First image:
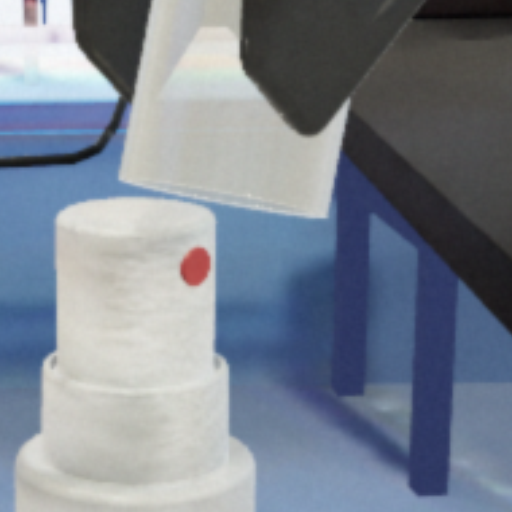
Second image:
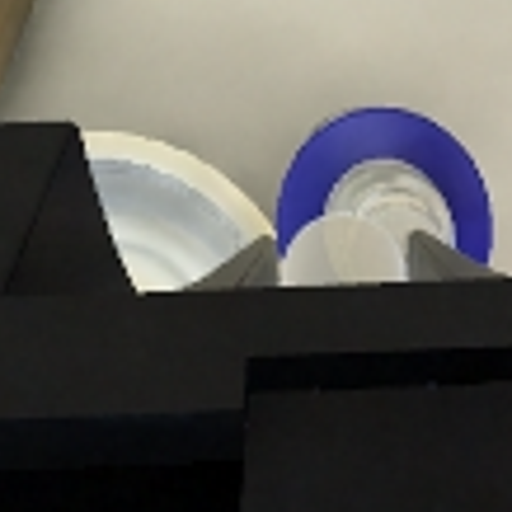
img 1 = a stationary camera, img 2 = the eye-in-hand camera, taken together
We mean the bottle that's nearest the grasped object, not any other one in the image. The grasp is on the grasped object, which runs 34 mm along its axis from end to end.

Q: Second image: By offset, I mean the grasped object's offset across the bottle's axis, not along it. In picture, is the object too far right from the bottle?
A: No
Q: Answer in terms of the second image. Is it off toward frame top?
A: No
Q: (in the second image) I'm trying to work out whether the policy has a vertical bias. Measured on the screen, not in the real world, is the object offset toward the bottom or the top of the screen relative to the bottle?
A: Bottom
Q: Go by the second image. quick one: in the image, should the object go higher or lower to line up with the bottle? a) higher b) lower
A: a
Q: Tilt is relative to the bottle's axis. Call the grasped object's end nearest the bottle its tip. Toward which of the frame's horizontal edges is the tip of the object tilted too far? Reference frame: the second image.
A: Toward the top edge
